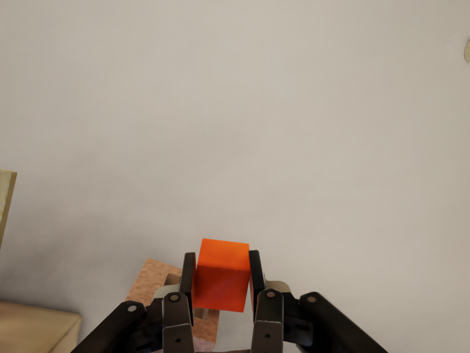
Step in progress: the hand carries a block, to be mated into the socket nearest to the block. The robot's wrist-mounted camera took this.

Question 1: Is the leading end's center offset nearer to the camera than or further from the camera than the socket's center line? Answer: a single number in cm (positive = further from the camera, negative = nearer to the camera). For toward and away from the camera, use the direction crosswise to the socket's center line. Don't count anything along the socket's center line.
-0.50
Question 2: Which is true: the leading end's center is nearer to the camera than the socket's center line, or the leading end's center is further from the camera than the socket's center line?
Nearer
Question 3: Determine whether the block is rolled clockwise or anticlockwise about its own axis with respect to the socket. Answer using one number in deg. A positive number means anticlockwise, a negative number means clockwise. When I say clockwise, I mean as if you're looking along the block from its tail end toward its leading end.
+2.4
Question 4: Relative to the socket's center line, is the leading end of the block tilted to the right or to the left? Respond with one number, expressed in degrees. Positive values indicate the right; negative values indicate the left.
+12.4
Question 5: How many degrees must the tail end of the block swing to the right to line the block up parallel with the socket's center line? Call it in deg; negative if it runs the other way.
+12.4
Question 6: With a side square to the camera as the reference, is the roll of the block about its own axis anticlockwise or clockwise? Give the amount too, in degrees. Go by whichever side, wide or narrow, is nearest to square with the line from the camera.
2.4 deg anticlockwise
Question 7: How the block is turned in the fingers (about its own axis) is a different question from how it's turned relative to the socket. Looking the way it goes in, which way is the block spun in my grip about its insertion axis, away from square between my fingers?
Clockwise
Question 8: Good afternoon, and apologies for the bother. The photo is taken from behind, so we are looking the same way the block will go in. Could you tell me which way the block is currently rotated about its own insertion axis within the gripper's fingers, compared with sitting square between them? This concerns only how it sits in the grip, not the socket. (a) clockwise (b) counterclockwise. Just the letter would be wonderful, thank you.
a
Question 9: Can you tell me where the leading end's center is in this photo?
[219, 293]
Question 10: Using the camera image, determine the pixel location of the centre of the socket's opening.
[186, 295]
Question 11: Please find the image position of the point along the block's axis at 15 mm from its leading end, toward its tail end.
[222, 273]
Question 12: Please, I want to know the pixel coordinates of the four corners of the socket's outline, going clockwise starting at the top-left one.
[168, 272], [212, 287], [206, 320], [155, 303]
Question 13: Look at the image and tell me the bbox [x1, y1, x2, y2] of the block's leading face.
[192, 276, 243, 313]
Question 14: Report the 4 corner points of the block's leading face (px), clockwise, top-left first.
[197, 276], [242, 281], [243, 313], [192, 307]
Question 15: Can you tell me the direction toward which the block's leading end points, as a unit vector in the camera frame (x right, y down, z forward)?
[-0.13, 0.94, 0.32]
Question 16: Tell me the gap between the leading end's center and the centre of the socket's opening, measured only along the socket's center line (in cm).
1.43
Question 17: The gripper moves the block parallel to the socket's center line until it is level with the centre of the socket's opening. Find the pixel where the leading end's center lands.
[211, 311]
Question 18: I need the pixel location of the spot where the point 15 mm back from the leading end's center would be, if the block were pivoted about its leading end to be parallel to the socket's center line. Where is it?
[227, 274]
